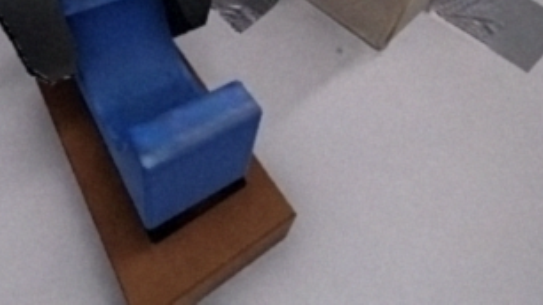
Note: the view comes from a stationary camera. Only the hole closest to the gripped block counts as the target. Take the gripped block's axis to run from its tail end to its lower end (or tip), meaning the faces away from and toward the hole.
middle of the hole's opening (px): (152, 125)
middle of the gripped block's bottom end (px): (148, 113)
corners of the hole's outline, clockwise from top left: (71, 75), (151, 39), (248, 184), (152, 246)
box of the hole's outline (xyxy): [71, 39, 248, 246]
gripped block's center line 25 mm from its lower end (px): (147, 56)
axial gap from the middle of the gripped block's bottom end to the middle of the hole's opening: 11.7 mm
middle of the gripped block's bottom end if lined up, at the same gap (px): (150, 105)
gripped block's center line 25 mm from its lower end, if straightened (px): (142, 63)
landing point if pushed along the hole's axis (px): (150, 132)

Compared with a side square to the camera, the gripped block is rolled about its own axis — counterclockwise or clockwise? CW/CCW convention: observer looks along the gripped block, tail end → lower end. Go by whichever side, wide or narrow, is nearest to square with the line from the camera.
counterclockwise

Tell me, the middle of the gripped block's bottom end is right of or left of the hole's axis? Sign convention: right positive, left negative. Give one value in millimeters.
-0.7

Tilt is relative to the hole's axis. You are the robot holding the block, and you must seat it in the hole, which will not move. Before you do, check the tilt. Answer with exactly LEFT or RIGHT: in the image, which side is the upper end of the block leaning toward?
RIGHT

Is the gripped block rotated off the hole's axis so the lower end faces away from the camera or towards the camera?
towards
